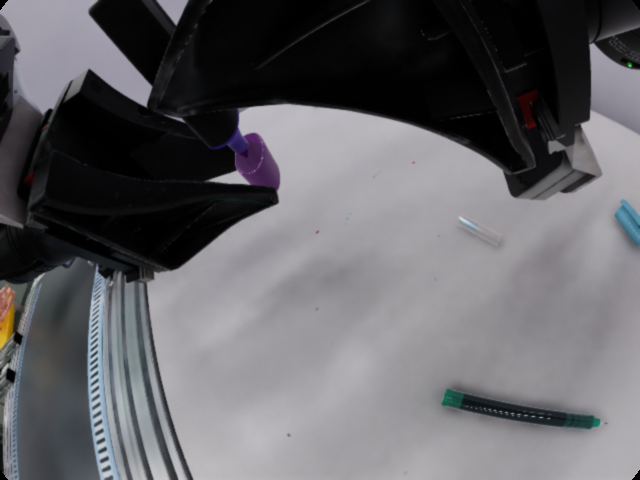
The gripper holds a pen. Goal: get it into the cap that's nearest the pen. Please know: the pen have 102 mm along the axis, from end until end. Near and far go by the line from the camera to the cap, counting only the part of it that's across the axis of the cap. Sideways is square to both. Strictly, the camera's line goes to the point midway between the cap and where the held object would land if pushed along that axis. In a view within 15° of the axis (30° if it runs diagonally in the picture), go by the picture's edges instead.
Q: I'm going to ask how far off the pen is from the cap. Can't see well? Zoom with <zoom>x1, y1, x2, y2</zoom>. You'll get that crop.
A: <zoom>190, 110, 290, 210</zoom>
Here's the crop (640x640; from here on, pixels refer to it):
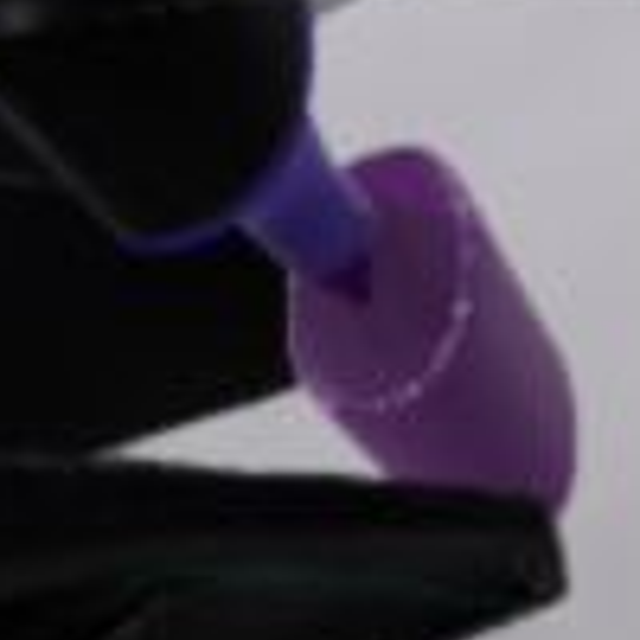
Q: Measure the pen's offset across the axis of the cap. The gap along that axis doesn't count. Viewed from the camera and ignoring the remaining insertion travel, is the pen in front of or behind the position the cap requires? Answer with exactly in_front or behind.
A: in_front
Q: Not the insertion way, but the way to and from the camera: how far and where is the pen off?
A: 2.8 mm too close to the camera
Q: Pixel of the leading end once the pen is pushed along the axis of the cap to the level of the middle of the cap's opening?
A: [379, 302]
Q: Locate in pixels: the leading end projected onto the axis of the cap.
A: [363, 252]
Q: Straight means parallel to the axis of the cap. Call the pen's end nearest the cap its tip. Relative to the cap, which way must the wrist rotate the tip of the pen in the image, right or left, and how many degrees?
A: Left, 2 degrees
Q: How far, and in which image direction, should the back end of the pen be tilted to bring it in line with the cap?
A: 2° to the right
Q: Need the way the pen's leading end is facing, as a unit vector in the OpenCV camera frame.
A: [0.21, 0.26, 0.94]
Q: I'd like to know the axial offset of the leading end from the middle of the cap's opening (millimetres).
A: 2.9 mm
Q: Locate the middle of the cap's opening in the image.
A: [377, 271]
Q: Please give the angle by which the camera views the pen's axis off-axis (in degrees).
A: 43 deg
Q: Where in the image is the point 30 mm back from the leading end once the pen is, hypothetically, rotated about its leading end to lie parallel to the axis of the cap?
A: [191, 49]
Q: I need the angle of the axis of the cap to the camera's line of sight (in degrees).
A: 42 deg
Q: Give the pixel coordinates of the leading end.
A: [365, 283]
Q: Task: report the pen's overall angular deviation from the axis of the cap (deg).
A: 2 deg
